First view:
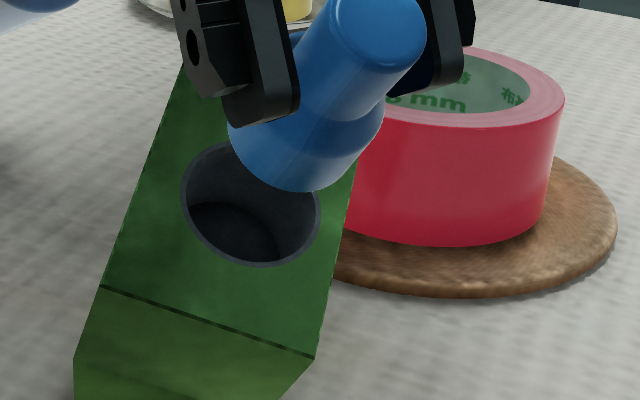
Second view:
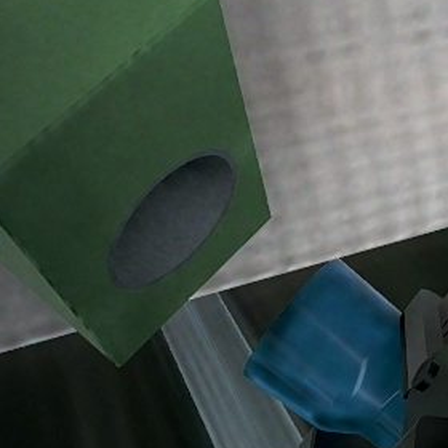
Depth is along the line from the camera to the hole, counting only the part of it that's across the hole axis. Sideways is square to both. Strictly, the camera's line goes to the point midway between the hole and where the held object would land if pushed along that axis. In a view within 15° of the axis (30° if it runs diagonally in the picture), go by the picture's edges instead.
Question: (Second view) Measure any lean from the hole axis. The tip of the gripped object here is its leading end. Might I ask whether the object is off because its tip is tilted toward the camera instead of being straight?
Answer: Yes

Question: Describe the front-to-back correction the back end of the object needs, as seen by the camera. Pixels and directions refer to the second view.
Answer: Leaning toward the camera

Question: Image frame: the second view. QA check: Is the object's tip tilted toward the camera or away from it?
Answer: The tip is tilted 10° toward the camera.
